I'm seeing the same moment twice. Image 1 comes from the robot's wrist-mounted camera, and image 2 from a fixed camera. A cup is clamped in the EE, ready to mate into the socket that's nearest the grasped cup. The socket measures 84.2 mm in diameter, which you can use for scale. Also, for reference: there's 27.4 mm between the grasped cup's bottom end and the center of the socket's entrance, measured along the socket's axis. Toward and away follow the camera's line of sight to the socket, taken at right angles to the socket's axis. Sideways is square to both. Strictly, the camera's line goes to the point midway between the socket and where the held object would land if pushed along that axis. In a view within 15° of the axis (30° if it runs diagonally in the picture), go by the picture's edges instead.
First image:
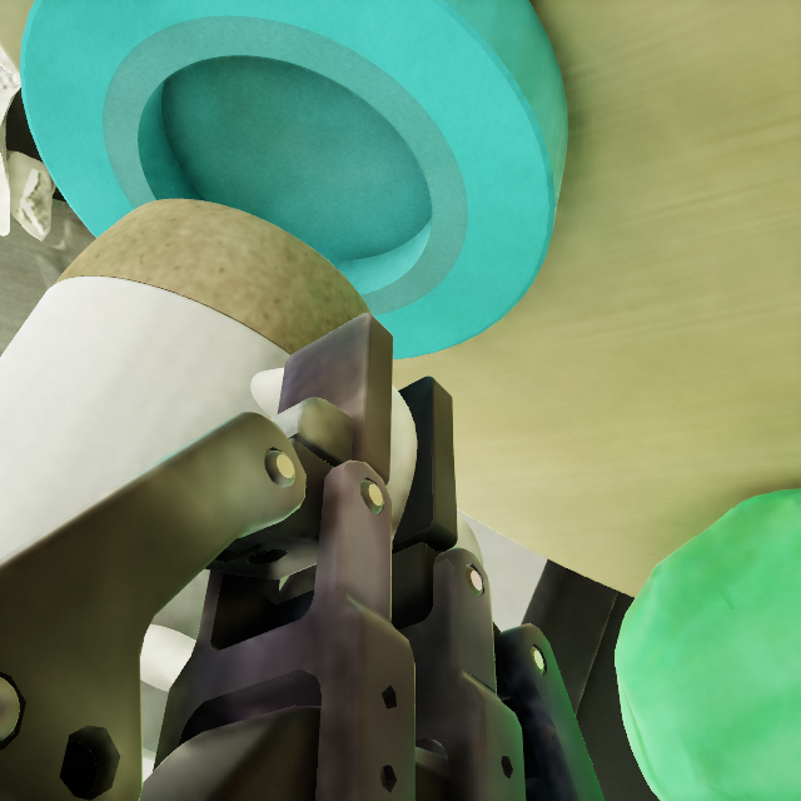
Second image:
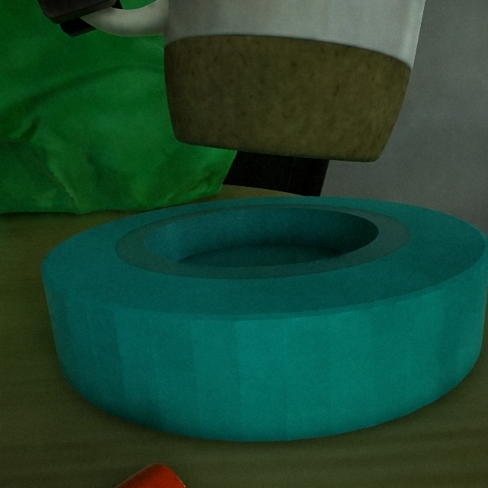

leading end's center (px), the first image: (252, 294)
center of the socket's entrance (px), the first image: (284, 193)
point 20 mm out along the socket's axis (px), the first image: (261, 244)
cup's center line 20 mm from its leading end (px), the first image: (220, 353)
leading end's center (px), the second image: (275, 152)
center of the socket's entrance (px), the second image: (259, 230)
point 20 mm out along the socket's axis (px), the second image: (257, 176)
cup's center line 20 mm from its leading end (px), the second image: (281, 96)
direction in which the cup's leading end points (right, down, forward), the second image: [-0.10, 0.97, 0.24]
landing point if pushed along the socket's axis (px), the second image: (278, 223)
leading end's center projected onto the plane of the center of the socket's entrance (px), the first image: (283, 225)
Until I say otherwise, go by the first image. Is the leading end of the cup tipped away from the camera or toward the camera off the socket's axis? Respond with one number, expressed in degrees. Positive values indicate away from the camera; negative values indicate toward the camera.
-8
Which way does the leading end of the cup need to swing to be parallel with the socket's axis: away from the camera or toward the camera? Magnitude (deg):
8° away
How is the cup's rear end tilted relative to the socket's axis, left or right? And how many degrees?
4° left
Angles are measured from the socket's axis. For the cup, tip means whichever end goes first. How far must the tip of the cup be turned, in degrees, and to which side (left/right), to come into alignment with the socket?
4 degrees, left
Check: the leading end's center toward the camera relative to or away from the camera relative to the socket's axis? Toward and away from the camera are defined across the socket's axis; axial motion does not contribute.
away
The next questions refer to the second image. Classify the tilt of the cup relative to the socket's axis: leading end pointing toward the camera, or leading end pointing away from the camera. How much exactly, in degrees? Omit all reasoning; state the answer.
2° toward
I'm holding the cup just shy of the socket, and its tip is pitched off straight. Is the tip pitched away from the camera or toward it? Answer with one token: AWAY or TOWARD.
TOWARD
